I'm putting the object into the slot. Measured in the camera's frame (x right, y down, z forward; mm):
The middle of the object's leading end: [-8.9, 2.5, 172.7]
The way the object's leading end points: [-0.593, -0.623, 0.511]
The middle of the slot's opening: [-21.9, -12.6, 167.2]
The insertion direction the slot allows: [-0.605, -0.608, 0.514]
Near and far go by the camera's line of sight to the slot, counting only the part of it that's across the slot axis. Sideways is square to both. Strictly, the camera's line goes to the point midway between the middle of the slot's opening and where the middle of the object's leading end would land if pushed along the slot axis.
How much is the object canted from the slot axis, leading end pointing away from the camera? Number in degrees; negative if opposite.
0
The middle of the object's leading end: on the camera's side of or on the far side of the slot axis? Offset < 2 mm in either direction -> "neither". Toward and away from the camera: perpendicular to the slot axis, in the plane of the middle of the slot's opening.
Far side
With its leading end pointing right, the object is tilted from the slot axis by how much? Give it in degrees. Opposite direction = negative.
1
